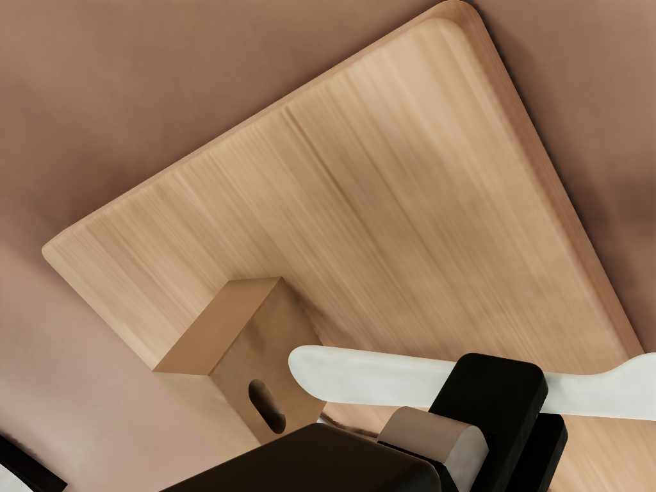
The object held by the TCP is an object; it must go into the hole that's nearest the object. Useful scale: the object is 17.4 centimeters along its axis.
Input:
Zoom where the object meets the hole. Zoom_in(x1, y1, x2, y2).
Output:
zoom_in(160, 152, 500, 492)
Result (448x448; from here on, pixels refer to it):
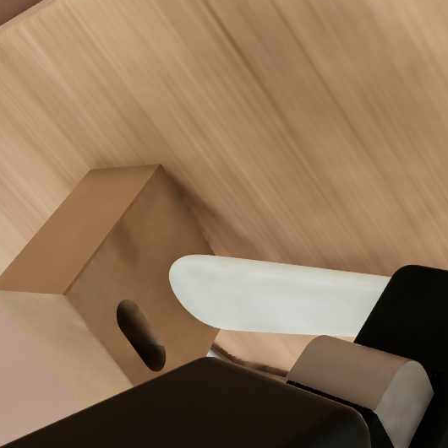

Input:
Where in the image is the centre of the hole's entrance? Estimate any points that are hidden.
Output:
[142, 336]

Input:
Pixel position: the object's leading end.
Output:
[177, 290]

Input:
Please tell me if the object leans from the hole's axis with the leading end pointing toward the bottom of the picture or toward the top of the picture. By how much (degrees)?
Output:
Up, 1°

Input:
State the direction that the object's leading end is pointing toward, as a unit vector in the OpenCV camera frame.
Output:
[-0.79, 0.08, 0.60]

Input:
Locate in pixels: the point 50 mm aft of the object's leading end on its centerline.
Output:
[354, 305]

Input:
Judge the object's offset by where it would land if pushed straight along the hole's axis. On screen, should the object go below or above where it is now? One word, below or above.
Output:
below

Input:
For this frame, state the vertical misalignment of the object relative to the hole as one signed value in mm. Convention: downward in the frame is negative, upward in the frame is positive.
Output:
+12.2 mm

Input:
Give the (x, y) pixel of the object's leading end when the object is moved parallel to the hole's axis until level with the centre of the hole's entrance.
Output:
[145, 288]
